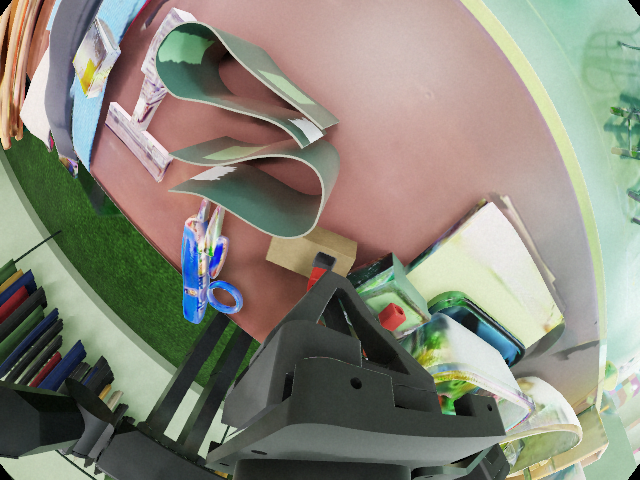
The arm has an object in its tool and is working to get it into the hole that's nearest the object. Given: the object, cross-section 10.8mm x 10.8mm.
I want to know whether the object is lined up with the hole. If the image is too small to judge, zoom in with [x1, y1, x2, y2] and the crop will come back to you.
[280, 220, 380, 320]
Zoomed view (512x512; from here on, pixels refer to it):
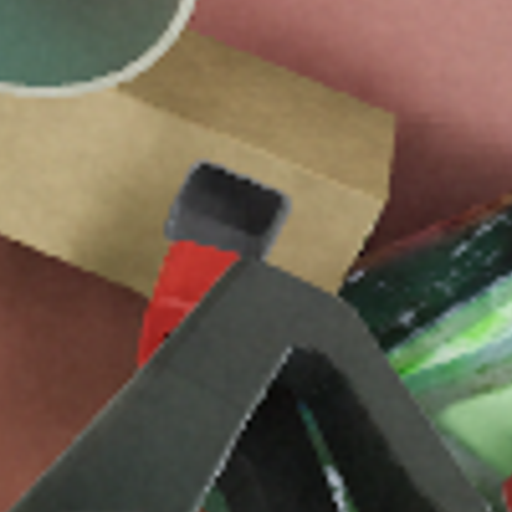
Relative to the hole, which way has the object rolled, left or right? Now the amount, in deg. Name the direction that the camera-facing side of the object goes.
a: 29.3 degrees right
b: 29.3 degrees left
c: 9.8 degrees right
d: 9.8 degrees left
d
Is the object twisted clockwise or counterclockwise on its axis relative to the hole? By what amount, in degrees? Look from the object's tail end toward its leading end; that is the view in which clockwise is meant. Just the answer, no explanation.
counterclockwise, 9.8 degrees
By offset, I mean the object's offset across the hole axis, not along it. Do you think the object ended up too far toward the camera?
No
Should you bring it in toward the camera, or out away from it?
In toward the camera
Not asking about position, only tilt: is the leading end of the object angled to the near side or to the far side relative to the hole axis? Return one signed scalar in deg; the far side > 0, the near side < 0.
0.8
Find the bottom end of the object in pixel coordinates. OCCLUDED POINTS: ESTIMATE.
x=210, y=284
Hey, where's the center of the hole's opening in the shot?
x=226, y=218
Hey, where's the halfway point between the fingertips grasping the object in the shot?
x=260, y=326
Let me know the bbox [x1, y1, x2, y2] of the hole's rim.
[163, 159, 291, 273]
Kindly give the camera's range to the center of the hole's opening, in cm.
15.8 cm
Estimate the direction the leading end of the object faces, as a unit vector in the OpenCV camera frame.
[0.17, -0.45, 0.88]
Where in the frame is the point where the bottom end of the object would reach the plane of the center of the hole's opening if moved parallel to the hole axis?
x=222, y=245
